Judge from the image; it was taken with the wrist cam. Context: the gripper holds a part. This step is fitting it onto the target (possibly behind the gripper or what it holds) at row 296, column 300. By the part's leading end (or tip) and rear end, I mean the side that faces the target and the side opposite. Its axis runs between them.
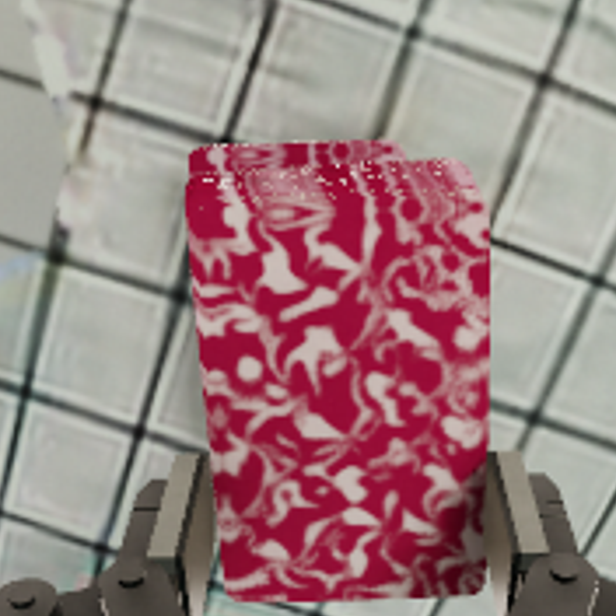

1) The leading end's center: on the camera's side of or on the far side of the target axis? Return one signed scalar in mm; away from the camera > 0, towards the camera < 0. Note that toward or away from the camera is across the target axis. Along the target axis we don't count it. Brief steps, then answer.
Leading end at [340, 376], target at [300, 296]
Gap along the axis ≈ 73.2 mm
Pushed straight on, it lands at [344, 270]
Its miss has a component of 30.6 px towards the camera
Scale that way ≈ 3.36 px/mm
Offset = 30.6 / 3.36 = 9.1 mm
Answer: -9.1

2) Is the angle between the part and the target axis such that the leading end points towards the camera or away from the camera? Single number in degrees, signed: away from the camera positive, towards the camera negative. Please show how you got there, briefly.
If it were straight, the part would be seen about 24° from end-on
It's seen about 17° from end-on
Its rear end leans 24 - 17 = 7° towards the camera, so its leading end points away from the camera
Answer: 7

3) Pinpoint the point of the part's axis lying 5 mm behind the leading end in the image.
[339, 383]

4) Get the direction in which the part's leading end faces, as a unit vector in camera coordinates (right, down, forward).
[0.03, -0.28, 0.96]

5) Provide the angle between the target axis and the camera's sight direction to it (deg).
19°

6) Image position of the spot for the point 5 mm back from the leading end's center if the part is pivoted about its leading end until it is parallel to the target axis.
[339, 385]
